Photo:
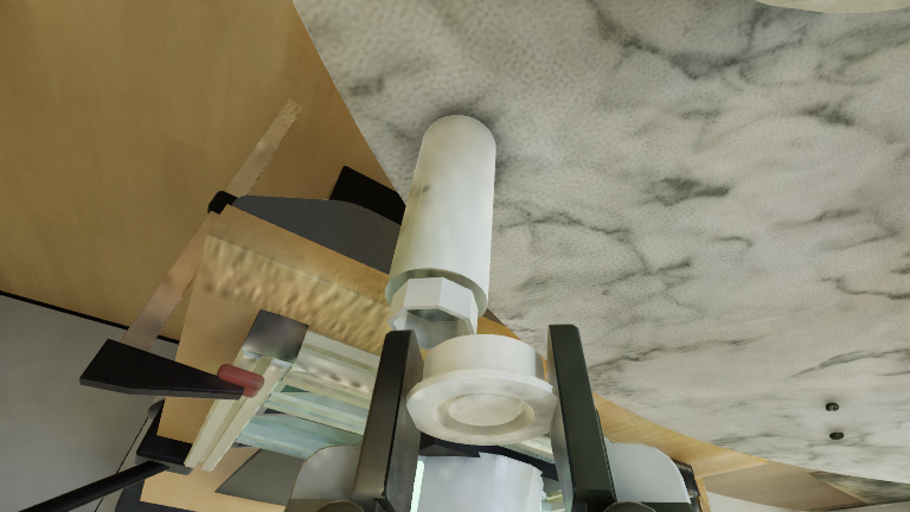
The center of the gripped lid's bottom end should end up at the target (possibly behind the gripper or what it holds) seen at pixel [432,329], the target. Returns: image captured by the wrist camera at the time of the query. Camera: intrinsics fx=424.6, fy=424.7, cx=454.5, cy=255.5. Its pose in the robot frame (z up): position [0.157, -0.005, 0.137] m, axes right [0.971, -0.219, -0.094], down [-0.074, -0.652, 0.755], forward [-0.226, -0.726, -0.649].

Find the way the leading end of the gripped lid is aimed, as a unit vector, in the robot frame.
[-0.07, -0.04, -1.00]

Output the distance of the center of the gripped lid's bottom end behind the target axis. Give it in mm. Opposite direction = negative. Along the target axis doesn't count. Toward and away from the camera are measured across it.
-1.2

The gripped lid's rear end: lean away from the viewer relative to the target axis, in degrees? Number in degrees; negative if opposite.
-3

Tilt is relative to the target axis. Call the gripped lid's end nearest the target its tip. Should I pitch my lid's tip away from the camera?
No.

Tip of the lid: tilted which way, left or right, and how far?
3° to the left

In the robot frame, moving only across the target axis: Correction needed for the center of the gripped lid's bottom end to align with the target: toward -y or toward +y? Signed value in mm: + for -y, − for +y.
-2.4

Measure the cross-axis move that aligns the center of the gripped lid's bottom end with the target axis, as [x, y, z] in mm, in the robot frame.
[-13.4, 2.4, 0.0]
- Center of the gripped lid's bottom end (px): [483, 366]
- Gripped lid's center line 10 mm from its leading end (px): [483, 406]
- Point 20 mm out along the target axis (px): [420, 405]
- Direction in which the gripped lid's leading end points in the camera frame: [0.03, -0.72, 0.69]
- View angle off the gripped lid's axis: 61°
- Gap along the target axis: 9.3 mm
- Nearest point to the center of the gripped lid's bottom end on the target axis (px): [427, 362]
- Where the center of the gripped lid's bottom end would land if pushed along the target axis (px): [484, 332]
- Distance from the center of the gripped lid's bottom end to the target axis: 13.6 mm
